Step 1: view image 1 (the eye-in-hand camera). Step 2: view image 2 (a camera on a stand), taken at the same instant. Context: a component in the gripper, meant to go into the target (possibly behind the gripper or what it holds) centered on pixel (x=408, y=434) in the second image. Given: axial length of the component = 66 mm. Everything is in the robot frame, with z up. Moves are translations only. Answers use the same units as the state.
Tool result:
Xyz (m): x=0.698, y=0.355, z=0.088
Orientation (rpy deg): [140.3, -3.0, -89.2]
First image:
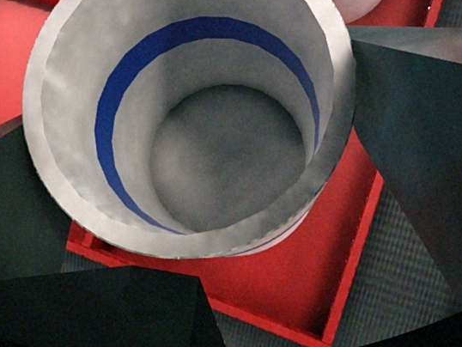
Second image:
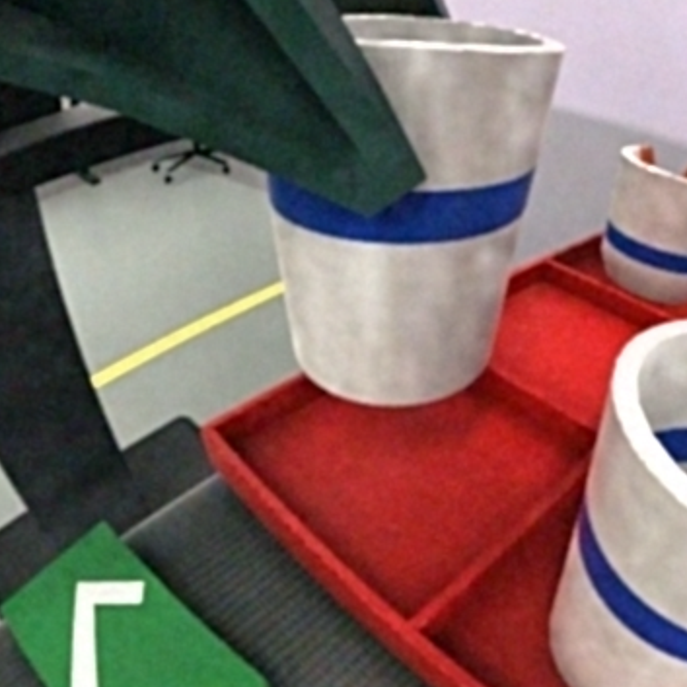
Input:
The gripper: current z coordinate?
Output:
0.088 m
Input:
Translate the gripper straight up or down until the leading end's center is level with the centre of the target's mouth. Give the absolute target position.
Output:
x=0.698, y=0.355, z=0.058
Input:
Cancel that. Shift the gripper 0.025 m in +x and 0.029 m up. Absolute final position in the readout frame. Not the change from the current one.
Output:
x=0.723, y=0.355, z=0.117
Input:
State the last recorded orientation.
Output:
[140.3, -3.0, -89.2]
